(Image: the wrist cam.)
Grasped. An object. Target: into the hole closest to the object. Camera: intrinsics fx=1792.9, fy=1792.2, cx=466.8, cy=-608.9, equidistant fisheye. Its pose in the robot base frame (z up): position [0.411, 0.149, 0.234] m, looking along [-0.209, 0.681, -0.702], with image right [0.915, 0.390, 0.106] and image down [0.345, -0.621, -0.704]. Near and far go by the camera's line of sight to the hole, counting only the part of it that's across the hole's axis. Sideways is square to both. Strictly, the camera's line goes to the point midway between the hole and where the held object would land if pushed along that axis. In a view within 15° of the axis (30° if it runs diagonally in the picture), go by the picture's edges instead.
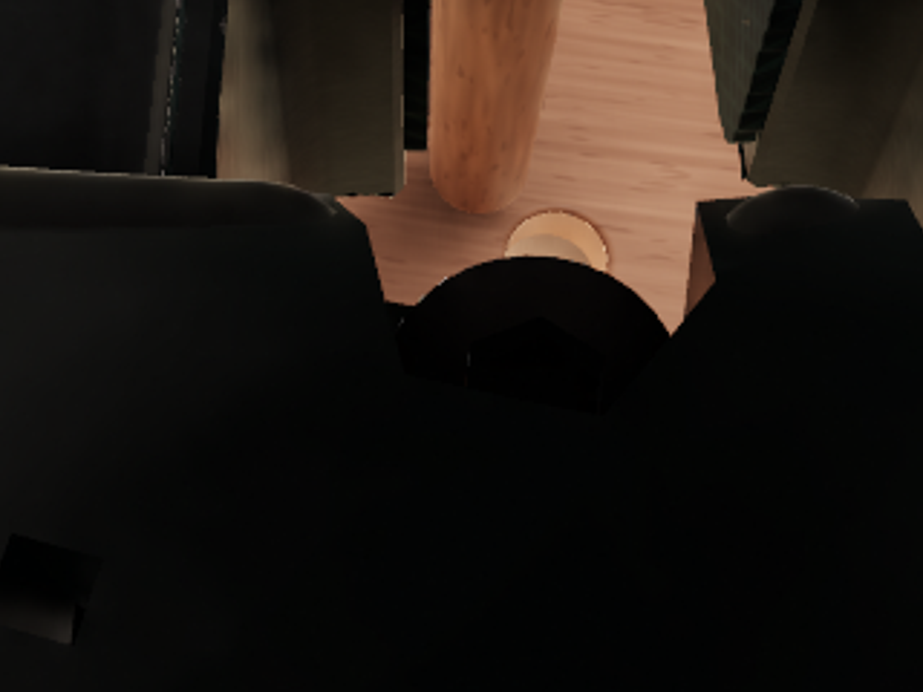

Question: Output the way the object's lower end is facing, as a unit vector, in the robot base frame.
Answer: [0.04, 0.11, -0.99]

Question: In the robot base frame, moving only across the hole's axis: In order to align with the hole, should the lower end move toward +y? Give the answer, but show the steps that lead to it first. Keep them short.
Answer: Move to the right ≈ 13.2 mm, along [1.00, 0.03, 0.00]
Move away from the viewer ≈ -5.0 mm, along [-0.03, 1.00, 0.00]
y: 13.2 × 0.03 + -5.0 × 1.0 = -4.6 mm
Final answer: No

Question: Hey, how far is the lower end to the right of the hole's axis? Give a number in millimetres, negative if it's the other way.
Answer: -13.2

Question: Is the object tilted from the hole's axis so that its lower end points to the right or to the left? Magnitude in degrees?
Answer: 2 degrees right

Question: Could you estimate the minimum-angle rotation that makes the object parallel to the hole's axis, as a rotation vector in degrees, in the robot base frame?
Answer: [-6, 2, 0]

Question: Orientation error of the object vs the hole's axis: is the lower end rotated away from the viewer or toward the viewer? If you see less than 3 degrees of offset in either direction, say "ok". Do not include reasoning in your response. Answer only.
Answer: Away

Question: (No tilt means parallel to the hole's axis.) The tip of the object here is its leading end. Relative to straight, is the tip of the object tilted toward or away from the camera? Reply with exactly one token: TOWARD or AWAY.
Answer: AWAY

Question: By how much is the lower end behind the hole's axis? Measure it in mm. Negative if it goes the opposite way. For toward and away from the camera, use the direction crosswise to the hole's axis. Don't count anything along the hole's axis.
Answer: 5.0

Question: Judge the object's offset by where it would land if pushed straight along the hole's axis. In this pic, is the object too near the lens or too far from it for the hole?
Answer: Too far
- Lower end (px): (479, 168)
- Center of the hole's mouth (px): (557, 256)
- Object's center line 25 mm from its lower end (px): (486, 110)
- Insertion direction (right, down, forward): [-0.11, 0.70, 0.70]
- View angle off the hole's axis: 19 degrees
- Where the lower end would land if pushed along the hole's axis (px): (473, 184)
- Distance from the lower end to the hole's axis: 14.1 mm
